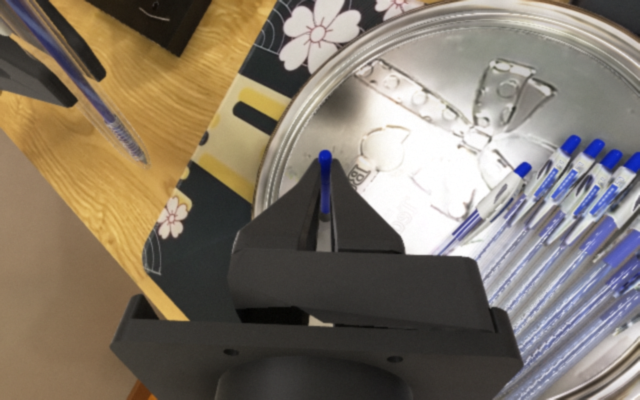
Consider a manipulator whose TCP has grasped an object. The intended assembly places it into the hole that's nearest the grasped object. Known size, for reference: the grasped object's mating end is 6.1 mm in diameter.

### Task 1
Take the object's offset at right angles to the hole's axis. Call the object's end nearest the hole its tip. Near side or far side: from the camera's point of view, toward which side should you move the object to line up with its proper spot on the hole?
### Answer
Near side

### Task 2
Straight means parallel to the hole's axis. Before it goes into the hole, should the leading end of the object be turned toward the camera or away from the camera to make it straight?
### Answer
toward

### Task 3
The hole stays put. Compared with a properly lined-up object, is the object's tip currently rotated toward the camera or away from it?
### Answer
The tip is rotated 10° away from the camera.

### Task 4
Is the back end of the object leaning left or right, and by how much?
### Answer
Left, 6°

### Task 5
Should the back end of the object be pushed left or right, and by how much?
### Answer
Right, 6°

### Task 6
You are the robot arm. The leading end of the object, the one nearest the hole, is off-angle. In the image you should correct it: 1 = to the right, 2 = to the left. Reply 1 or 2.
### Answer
2
